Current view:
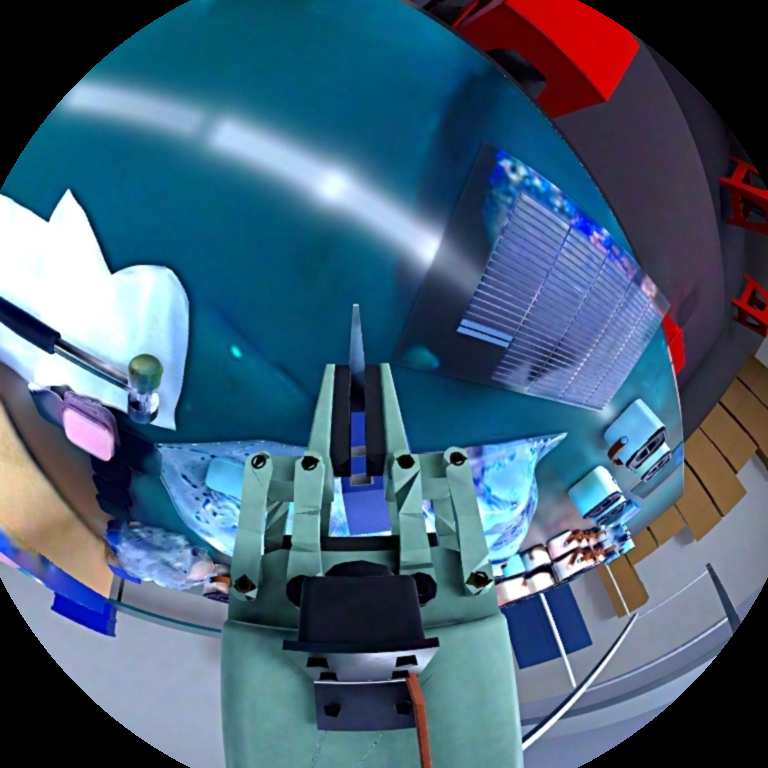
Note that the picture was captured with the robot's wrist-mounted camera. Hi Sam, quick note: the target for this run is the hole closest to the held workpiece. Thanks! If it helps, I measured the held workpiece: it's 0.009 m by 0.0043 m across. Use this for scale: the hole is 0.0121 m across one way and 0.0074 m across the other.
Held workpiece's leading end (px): (358, 410)
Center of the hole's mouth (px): (357, 451)
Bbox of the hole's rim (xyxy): [347, 446, 368, 457]
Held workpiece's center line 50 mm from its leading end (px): (356, 328)
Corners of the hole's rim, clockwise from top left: (347, 448), (366, 446), (368, 455), (348, 457)
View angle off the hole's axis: 39 degrees
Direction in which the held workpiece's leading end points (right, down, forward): [-0.03, 0.79, 0.61]
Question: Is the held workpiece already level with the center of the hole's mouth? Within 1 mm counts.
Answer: No
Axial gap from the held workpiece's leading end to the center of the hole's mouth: 34.0 mm
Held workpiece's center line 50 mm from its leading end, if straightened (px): (354, 328)
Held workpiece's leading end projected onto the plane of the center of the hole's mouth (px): (360, 449)
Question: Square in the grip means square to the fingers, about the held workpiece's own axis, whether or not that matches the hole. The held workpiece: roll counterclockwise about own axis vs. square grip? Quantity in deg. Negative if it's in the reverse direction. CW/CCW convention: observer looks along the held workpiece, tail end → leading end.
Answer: 1
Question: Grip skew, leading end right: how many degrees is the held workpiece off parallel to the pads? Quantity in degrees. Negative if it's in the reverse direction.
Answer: 1
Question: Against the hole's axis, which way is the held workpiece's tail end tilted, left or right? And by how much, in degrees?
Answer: Right, 1 degree
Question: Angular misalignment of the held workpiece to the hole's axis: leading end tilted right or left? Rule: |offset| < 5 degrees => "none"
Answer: none
